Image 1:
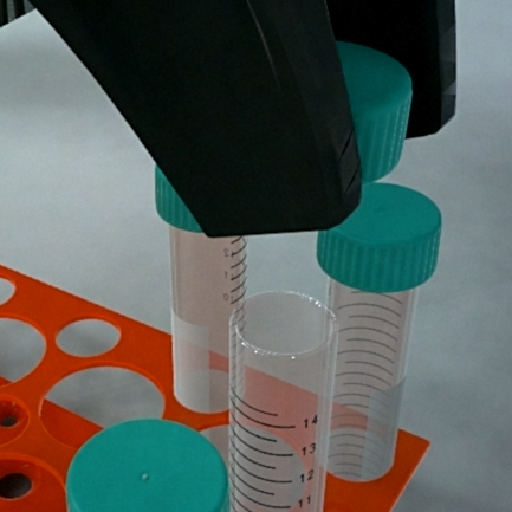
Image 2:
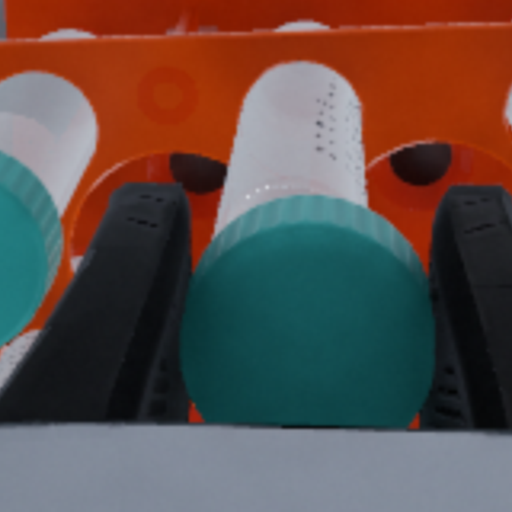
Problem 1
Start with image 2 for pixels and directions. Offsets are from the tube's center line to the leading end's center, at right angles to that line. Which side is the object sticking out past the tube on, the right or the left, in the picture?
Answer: right
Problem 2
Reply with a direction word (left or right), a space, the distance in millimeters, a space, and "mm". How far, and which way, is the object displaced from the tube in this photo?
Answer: right 2.1 mm
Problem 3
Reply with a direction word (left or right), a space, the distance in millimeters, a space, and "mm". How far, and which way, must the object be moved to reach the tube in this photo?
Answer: left 2.1 mm
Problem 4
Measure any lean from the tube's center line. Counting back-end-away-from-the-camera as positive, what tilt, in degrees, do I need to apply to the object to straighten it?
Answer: 3 degrees
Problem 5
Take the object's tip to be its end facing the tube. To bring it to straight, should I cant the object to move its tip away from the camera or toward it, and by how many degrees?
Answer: Tip toward the camera, 3°
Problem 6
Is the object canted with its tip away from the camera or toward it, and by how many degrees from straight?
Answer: Tip away from the camera, 3°
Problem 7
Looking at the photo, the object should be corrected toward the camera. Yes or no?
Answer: No
